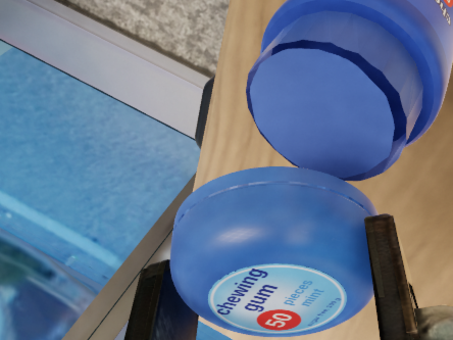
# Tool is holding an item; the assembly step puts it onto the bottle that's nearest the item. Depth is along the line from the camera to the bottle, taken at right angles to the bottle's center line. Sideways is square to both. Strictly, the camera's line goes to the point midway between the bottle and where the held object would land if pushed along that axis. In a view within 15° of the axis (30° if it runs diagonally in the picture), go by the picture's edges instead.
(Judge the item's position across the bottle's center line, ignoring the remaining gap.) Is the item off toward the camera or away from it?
away
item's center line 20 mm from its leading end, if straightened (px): (243, 288)
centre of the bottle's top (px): (319, 117)
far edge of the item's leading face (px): (247, 283)
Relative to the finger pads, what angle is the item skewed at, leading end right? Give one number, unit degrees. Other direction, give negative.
1.5
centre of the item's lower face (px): (277, 231)
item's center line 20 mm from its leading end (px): (277, 298)
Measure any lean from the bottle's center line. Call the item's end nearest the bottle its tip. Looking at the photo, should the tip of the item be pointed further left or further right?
It should be pointed further right.
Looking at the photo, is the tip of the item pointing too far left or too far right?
It's pointing too far left.
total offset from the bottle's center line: 19.4 mm
